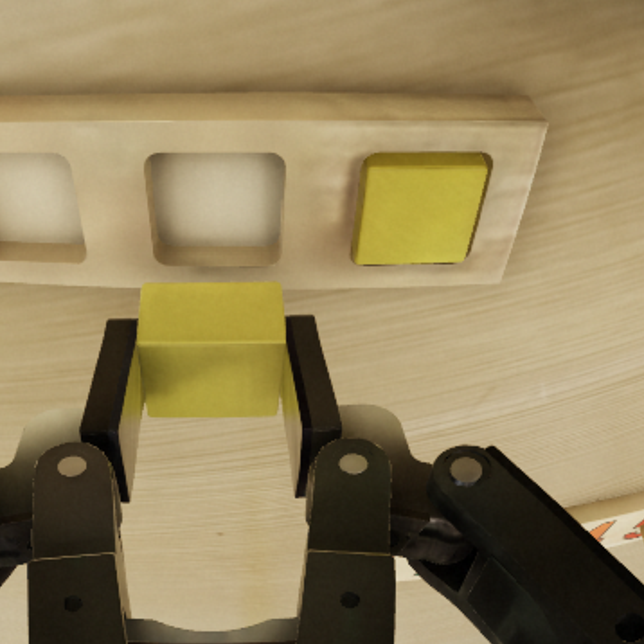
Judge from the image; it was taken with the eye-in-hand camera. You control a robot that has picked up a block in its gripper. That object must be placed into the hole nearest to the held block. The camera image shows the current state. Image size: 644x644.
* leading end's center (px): [211, 323]
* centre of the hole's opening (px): [215, 214]
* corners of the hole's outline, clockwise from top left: [141, 152], [286, 152], [281, 267], [154, 266]
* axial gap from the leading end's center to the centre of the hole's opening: 23.2 mm
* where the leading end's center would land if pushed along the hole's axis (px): [216, 257]
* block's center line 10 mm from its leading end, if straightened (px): [209, 355]

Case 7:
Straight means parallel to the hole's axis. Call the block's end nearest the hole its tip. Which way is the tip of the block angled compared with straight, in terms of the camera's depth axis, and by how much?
Toward the camera, 3.2°

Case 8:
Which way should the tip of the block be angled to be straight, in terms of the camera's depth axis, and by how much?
Away from the camera, 3.2°

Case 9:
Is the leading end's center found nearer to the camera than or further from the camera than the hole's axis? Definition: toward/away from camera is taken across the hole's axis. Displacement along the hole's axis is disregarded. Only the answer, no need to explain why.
further

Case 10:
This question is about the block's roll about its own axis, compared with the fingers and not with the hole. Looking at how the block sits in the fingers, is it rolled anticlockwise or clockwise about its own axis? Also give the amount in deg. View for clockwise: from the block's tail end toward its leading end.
1.1° clockwise

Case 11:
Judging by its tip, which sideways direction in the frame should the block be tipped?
Right

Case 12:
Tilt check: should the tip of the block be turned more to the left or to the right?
right
